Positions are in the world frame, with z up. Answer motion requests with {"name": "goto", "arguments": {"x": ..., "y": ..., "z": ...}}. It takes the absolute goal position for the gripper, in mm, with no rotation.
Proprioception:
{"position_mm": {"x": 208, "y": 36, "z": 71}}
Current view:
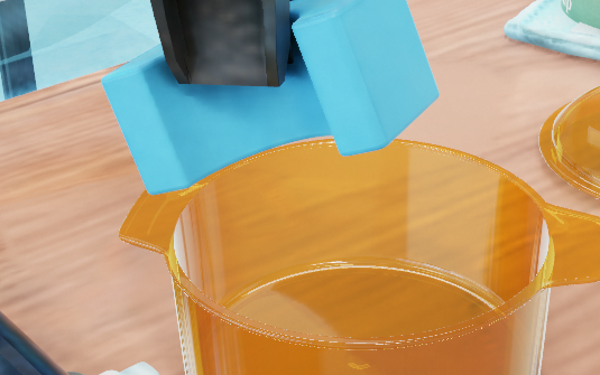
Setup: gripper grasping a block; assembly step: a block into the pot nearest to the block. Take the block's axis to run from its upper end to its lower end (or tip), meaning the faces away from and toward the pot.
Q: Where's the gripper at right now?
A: {"x": 208, "y": 36, "z": 71}
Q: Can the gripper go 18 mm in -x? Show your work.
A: Now at {"x": 208, "y": 36, "z": 71}
Move by {"x": -18, "y": 0, "z": 0}
x: 208 - 18 = 190
y: 36 + 0 = 36
z: 71 + 0 = 71
=> {"name": "goto", "arguments": {"x": 190, "y": 36, "z": 71}}
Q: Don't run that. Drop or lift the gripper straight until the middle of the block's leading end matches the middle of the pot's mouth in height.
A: {"name": "goto", "arguments": {"x": 208, "y": 36, "z": 53}}
